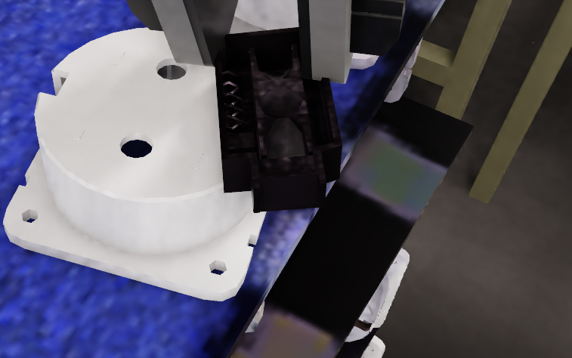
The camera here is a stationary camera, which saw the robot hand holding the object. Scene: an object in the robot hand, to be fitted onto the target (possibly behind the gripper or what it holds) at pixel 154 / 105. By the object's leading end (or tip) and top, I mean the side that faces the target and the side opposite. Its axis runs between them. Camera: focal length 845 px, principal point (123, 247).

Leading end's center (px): (274, 131)
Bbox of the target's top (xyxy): [33, 25, 275, 200]
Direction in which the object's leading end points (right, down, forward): [0.14, 0.62, 0.78]
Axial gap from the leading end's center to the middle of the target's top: 3.2 mm
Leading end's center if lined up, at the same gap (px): (154, 92)
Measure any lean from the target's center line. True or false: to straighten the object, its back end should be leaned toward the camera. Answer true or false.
true
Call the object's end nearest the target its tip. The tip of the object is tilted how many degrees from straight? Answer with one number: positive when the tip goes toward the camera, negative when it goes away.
+2°
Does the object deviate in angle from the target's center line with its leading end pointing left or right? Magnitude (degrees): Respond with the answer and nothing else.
Right, 7°
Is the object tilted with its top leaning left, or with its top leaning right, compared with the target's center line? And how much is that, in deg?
Left, 7°
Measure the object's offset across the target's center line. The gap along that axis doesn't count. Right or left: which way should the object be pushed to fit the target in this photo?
It should be pushed to the left.
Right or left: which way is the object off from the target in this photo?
It's off to the right.
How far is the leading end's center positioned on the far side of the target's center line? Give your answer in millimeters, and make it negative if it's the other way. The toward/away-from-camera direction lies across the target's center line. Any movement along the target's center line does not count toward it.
-7.1
